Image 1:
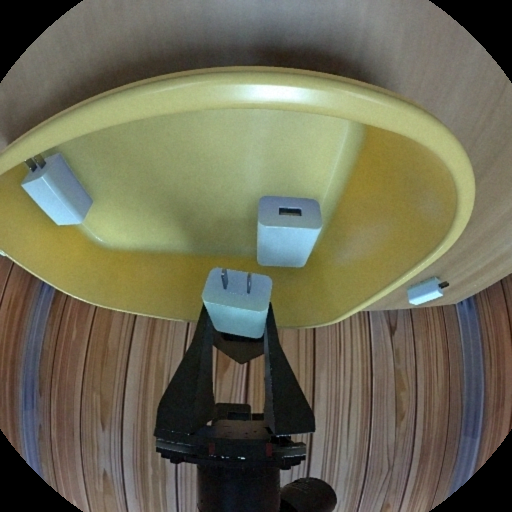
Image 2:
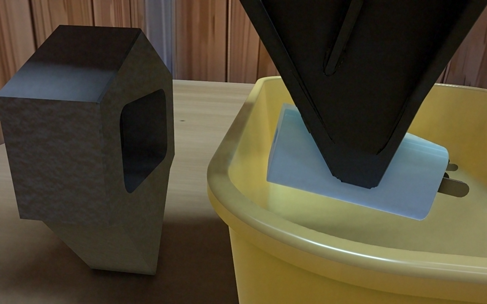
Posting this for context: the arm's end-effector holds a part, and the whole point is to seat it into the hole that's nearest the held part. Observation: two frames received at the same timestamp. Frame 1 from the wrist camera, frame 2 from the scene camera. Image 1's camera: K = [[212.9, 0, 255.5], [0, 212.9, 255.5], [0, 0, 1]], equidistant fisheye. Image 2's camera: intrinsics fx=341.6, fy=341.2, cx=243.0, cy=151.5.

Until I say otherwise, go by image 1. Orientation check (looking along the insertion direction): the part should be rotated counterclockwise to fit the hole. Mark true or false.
True

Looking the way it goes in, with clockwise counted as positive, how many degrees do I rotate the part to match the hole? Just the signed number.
-7

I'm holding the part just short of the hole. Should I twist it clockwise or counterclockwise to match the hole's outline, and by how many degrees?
Counterclockwise, 7 degrees.

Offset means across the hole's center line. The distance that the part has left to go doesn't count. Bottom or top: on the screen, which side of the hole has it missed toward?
bottom

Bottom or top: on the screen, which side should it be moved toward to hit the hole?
top

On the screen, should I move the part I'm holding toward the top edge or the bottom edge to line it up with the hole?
top

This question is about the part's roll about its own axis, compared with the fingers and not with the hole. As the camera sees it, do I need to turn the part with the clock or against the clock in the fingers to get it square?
against

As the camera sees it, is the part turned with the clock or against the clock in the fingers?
with

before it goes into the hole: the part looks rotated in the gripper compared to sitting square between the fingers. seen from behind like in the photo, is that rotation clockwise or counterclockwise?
clockwise

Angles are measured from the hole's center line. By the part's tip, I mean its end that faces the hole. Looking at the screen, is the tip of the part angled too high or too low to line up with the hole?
Too low

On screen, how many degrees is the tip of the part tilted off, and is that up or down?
10°, down
